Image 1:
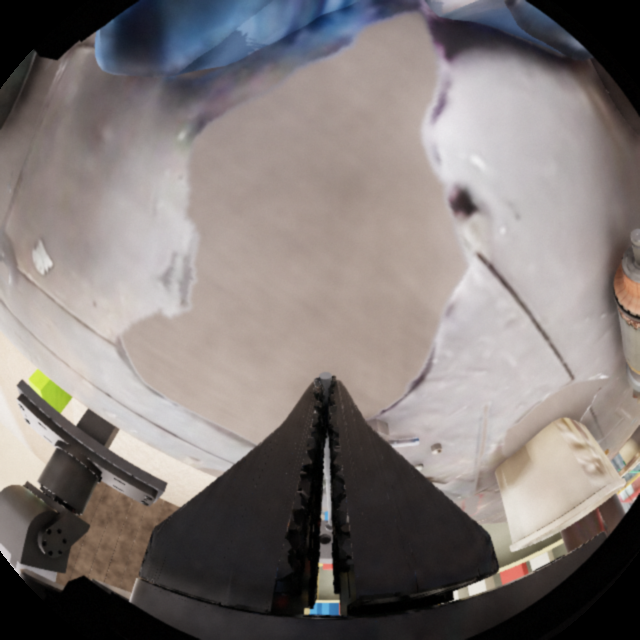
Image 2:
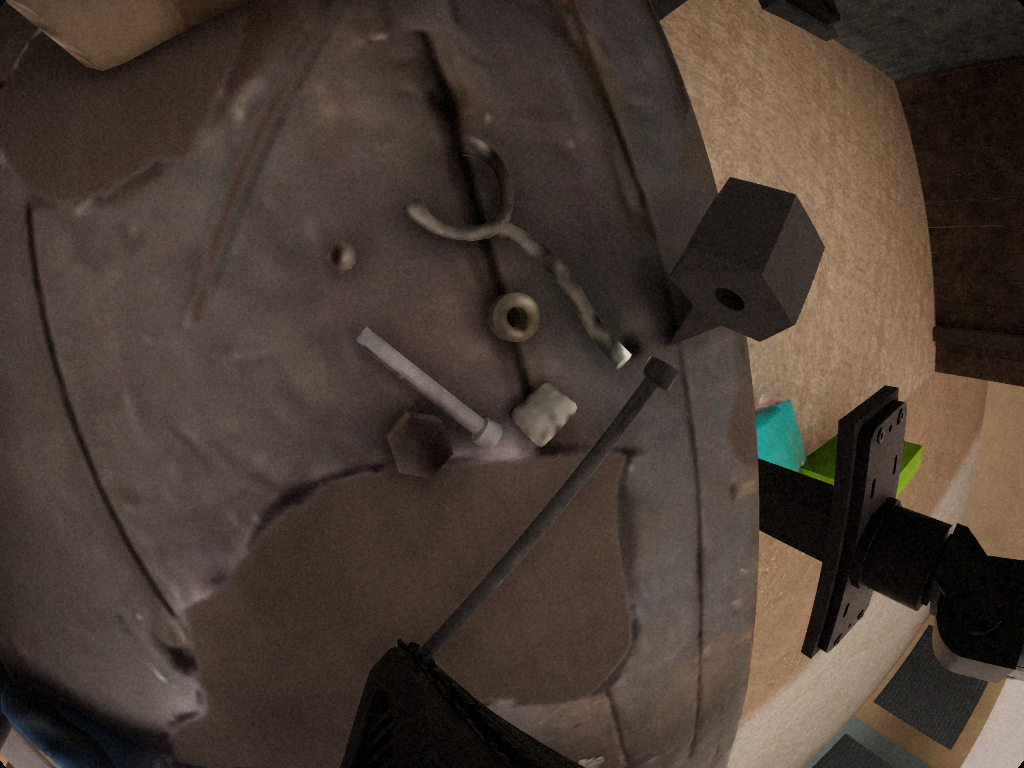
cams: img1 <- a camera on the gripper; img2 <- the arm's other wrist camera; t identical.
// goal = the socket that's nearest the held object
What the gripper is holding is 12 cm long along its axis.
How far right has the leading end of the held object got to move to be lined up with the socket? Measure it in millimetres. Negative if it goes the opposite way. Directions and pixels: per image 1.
-5
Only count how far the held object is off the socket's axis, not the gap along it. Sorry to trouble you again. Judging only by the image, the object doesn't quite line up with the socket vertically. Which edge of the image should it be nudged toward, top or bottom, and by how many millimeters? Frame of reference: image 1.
Bottom, 3 mm
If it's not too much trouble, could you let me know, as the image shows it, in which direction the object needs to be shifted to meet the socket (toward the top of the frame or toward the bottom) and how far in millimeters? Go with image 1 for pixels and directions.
Toward the bottom of the frame, 3 mm
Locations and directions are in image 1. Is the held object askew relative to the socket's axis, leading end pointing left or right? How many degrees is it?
0°
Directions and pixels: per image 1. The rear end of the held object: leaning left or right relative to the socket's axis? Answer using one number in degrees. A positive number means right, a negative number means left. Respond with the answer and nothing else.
0
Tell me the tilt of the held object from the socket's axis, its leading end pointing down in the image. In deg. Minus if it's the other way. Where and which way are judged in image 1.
7
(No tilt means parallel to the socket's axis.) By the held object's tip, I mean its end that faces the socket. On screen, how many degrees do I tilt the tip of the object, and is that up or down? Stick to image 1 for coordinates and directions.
7°, up
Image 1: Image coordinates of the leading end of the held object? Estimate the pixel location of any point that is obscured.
(331, 527)
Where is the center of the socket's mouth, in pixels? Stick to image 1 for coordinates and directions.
(324, 539)
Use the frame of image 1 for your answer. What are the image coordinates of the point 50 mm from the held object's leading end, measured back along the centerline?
(329, 490)
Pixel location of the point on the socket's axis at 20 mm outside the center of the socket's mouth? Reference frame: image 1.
(323, 532)
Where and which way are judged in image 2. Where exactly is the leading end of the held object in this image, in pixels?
(665, 364)
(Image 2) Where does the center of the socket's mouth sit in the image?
(729, 299)
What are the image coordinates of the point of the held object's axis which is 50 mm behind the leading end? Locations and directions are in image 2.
(531, 540)
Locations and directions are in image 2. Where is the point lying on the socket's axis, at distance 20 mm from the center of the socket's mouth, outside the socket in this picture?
(693, 366)
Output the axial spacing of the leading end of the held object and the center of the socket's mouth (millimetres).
23 mm
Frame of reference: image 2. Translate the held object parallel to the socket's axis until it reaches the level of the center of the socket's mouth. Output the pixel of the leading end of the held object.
(709, 285)
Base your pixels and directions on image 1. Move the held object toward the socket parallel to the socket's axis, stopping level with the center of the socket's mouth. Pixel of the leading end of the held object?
(332, 535)
